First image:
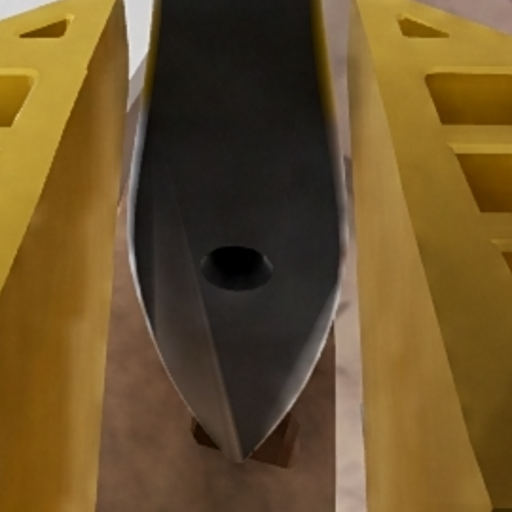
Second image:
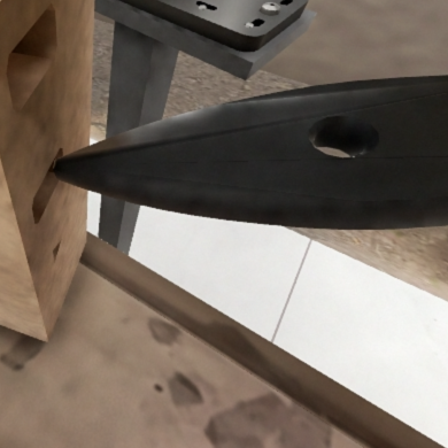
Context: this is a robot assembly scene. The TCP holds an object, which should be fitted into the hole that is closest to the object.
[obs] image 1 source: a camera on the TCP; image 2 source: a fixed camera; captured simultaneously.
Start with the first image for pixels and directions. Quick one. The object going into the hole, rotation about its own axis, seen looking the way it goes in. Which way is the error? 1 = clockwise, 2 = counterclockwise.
2

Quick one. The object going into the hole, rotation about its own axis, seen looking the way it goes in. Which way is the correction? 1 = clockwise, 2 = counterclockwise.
1

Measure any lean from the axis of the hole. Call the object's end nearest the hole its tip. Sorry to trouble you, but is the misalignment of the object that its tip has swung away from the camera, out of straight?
Yes

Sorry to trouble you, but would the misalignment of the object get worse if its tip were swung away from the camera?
Yes

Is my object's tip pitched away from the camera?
Yes.

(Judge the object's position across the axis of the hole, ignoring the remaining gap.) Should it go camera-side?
No.

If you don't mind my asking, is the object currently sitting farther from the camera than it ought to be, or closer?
closer

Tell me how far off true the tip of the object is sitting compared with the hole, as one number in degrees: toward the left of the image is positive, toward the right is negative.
-8.6°

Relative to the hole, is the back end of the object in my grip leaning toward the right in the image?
No
